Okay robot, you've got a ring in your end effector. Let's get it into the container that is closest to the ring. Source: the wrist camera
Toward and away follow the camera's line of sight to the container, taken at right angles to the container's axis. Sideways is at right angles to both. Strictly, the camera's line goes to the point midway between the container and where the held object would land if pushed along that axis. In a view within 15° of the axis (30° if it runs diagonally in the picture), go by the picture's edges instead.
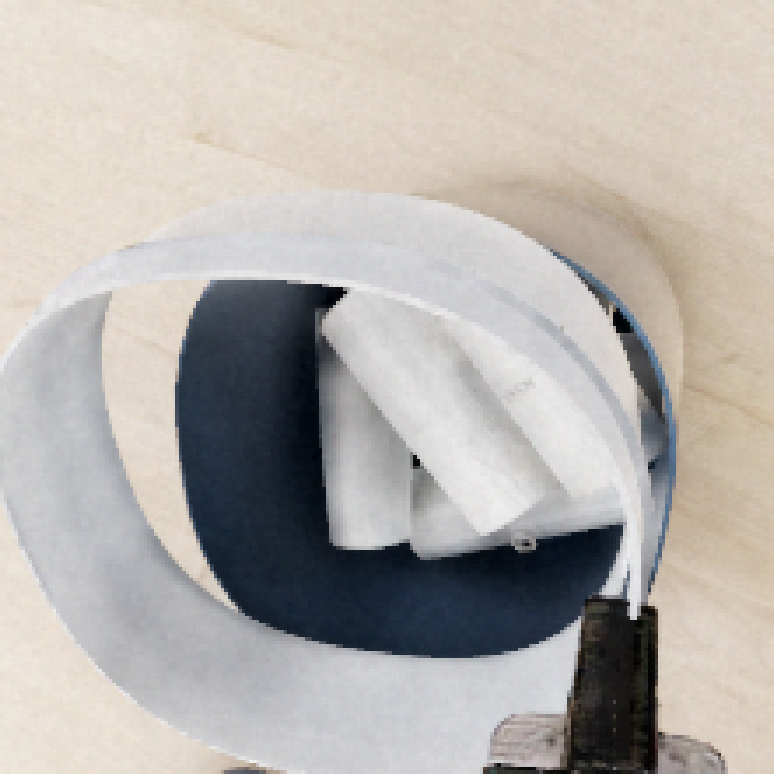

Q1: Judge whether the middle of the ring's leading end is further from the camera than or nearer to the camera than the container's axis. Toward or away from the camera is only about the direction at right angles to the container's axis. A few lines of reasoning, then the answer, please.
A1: Leading end at [350, 468], container at [401, 488]
Gap along the axis ≈ 18.7 mm
Pushed straight in, it lands at [381, 436]
Its miss has a component of 25.3 px nearer to the camera
Scale that way ≈ 3.47 px/mm
Offset = 25.3 / 3.47 = 7.3 mm
=> Nearer

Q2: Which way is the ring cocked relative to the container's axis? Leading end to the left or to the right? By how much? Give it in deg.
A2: 10° left

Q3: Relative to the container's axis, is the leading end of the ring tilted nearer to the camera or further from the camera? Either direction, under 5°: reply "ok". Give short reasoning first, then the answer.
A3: Leading end at [350, 468]
30 mm back along its center line: [305, 560]
If it were straight, that would be at [291, 534]
The difference has a component of 13.3 px further from the camera
At about 3.9 px/mm, that's 13.3 / 3.9 = 3.4 mm
Its tail end leans asin(3.4 / 30) = 7° that way, so its leading end points nearer to the camera
=> Nearer
